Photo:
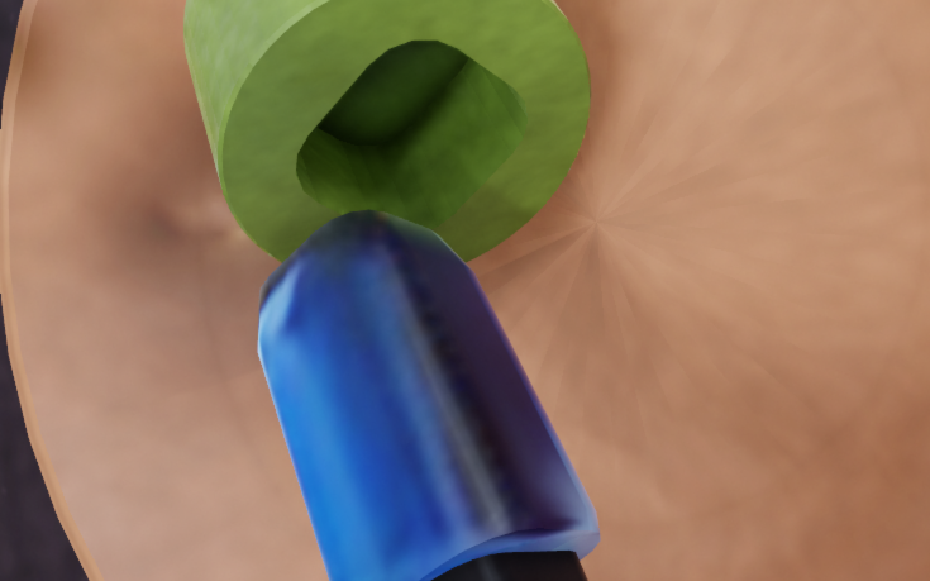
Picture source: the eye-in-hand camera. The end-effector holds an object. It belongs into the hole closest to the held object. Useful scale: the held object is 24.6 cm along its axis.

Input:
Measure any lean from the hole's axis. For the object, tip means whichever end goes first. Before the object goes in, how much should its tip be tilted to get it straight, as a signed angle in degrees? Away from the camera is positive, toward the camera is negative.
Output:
+10.7°
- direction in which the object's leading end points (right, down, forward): [-0.38, -0.79, 0.49]
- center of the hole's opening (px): [414, 145]
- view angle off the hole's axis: 40.8°
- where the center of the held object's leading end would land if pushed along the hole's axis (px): [318, 182]

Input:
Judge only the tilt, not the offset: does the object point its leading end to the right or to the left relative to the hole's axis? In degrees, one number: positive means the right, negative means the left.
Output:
-0.8

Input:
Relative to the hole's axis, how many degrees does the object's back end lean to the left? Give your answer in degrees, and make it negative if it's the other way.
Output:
-0.8

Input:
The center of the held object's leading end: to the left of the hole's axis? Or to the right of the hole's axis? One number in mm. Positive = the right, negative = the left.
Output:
-13.6

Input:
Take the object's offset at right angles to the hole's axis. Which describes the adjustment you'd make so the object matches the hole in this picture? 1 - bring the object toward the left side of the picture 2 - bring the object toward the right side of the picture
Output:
2
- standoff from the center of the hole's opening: 15.5 mm
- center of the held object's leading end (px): [347, 260]
